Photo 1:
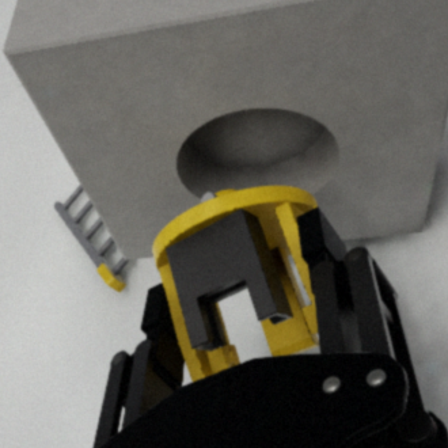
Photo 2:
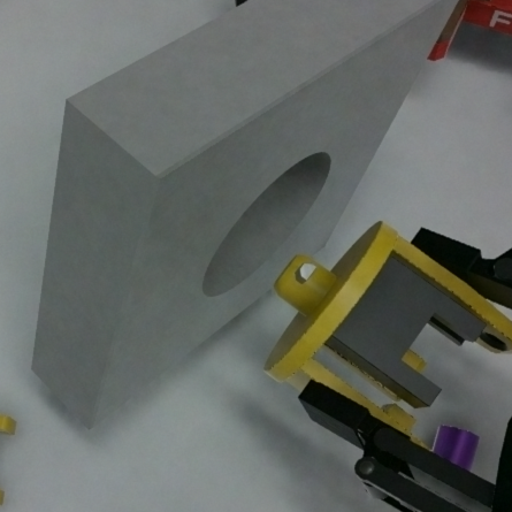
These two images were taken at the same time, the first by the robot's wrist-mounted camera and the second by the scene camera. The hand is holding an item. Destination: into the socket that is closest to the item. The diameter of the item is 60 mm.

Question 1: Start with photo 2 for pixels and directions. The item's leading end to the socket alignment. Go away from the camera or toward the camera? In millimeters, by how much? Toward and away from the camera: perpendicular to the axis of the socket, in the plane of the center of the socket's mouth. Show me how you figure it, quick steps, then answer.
Photo 2: leading end at (284, 270), socket at (267, 227)
Photo 1: leading end at (223, 198), socket at (256, 165)
Let g be the gap along the axis, d the offset away from photo 2's camera, and s the offset downward in photo 2
s ≈ 6.9 mm
In photo 2 it looks 13.1 mm out along the axis: 0.96 g + 0.27 d = 13.1
In photo 1 it looks -12.9 mm across the axis (right is positive): 0.69 d - 0.72 s = -12.9
Solving: g = 16.9 mm, d = -11.5 mm
Answer: 11.5 mm away
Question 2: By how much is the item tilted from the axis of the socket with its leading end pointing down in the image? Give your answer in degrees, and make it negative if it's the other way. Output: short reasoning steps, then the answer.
Leading end at (284, 270)
50 mm back along its center line: (415, 365)
If it were straight, that would be at (410, 376)
The difference has a component of 11.8 px up in the image
At about 3.32 px/mm, that's 11.8 / 3.32 = 3.6 mm
Its rear end leans asin(3.6 / 50) = 4° that way, so its leading end points down in the image
Answer: 4
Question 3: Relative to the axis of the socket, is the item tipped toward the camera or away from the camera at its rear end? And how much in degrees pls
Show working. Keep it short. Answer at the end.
If it were straight, the item would be seen about 77° from end-on
It's seen about 93° from end-on
Its rear end leans 93 - 77 = 16° away from the camera, so its leading end points toward the camera
Answer: 16° away
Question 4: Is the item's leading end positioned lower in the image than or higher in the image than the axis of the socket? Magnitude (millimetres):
6.9 mm lower
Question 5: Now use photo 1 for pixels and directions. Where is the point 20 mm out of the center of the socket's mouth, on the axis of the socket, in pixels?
(259, 207)
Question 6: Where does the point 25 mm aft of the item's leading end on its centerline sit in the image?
(243, 258)
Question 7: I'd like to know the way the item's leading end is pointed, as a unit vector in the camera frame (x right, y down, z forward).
[-0.23, -0.85, 0.47]
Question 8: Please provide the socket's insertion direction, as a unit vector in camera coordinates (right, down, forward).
[0.03, -0.82, 0.58]
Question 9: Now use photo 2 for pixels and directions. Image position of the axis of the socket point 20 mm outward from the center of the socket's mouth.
(312, 265)
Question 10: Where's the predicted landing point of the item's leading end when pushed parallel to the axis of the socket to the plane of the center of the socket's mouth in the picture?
(246, 237)
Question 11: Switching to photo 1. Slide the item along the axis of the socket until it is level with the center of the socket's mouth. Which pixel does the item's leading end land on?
(222, 162)
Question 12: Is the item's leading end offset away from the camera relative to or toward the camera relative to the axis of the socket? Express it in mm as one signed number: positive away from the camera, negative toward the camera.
-3.0
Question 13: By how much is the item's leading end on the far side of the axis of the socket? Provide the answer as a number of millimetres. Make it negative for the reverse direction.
-3.0
